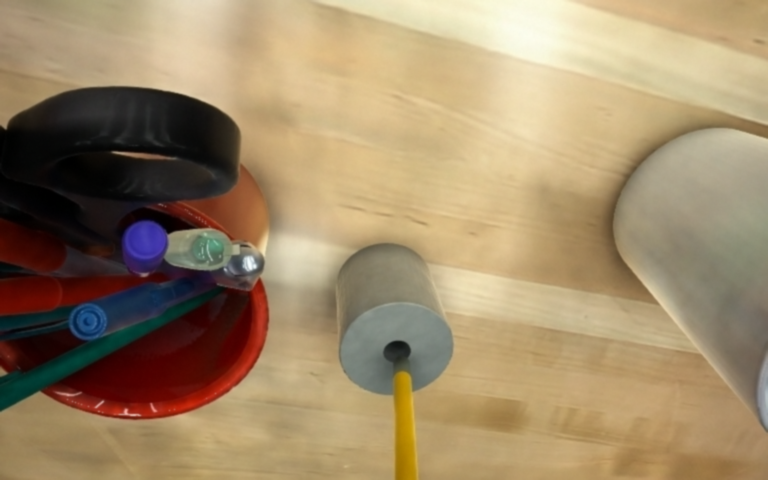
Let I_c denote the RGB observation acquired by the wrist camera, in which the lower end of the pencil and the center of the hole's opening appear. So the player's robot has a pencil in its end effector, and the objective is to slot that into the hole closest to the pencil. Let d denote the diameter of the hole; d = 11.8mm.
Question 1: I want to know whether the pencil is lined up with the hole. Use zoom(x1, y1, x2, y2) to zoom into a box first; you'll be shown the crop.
zoom(360, 320, 460, 420)
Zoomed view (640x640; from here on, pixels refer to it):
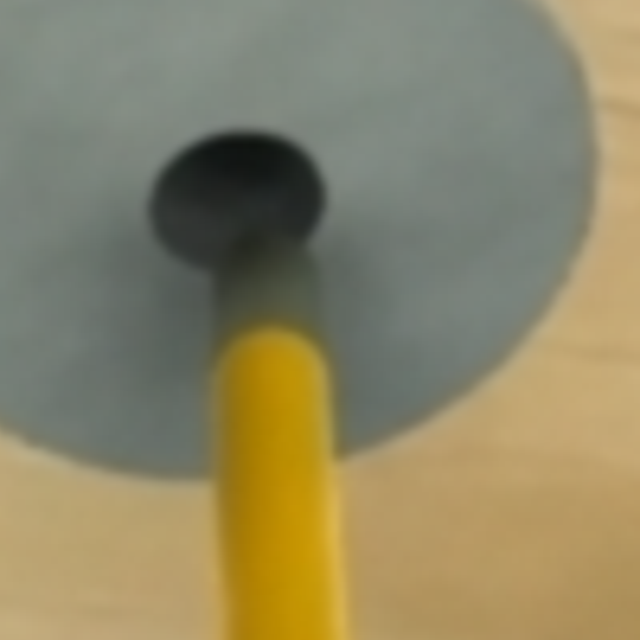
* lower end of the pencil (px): (266, 265)
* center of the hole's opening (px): (237, 203)
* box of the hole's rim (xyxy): [149, 131, 324, 273]
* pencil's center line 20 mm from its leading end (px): (272, 422)
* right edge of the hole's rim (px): (324, 185)
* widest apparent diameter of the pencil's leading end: 92 px
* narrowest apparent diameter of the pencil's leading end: 83 px
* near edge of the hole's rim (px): (223, 133)
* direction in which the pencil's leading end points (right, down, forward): [0.01, -0.27, 0.96]
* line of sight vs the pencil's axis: 28°
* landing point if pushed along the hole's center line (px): (262, 246)
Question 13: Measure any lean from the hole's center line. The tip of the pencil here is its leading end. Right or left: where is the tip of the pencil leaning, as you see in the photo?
right
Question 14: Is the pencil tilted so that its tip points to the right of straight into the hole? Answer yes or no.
yes
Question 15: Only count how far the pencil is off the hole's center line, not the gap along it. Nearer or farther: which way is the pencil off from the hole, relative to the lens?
Farther
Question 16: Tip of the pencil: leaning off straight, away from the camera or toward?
Away
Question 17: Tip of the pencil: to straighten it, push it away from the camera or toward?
Toward
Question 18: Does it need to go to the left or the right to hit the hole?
left
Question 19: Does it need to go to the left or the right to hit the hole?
left
